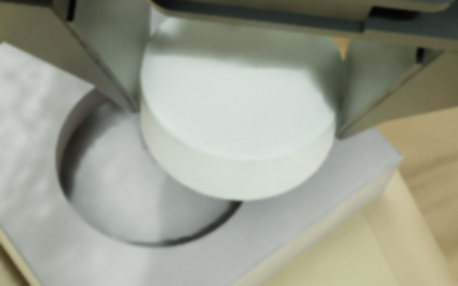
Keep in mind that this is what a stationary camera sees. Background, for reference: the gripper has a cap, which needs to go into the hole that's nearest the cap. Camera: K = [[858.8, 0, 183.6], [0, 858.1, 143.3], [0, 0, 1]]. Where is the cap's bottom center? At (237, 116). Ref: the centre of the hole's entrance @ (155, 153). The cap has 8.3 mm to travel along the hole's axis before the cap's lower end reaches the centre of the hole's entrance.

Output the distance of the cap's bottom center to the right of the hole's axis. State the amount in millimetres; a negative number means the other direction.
18.0
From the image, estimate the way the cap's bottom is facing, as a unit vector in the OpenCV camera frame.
[-0.01, 0.54, 0.84]
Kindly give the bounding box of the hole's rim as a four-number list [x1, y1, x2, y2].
[55, 70, 255, 247]
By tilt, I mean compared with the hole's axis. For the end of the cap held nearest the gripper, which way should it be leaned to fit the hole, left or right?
right
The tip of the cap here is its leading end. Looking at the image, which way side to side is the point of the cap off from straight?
Right
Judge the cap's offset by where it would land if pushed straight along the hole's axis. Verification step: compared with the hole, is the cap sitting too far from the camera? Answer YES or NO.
YES
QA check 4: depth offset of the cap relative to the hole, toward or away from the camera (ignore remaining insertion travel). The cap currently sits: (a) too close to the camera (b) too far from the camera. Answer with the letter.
b
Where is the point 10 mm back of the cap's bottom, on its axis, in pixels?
(240, 90)
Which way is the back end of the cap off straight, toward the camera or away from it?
Away from the camera, by 5°.
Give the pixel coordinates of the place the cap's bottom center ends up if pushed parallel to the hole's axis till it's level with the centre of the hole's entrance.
(234, 133)
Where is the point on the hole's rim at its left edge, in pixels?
(56, 143)
